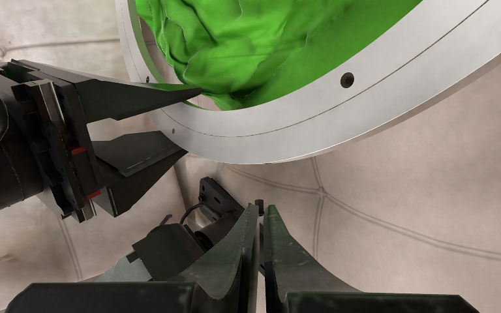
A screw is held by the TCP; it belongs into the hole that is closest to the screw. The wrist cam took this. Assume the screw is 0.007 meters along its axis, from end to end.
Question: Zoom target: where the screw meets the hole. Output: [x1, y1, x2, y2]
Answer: [210, 150, 310, 250]
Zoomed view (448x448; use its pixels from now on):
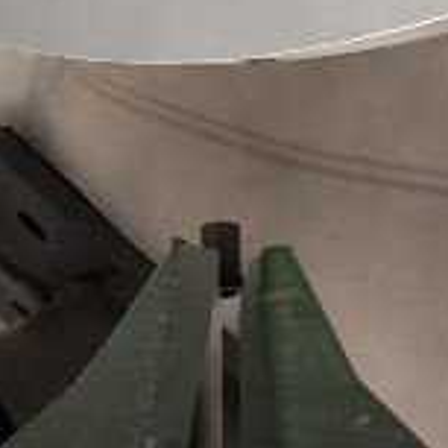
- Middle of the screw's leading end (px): [220, 228]
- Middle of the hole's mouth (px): [259, 60]
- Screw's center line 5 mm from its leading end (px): [222, 274]
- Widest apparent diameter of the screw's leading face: 39 px
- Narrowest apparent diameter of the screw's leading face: 13 px
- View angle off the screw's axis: 70°
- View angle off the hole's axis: 87°
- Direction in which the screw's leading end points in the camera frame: [-0.03, -0.89, 0.46]
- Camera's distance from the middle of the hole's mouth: 15.6 cm
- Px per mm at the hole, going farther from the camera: 0.5
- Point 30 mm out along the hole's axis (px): [272, 347]
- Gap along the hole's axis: 17.4 mm
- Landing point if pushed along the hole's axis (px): [213, 62]
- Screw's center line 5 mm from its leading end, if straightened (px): [222, 276]
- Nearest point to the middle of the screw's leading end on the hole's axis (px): [266, 226]
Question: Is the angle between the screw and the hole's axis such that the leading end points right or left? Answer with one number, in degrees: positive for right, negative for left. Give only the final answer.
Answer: -1
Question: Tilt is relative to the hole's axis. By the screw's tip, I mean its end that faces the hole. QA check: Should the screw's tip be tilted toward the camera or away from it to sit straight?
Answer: The tip should be tilted 23° toward the camera.
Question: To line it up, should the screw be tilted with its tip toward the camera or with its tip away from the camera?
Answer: Tilt it 23° with its tip toward the camera.
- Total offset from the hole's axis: 4.9 mm
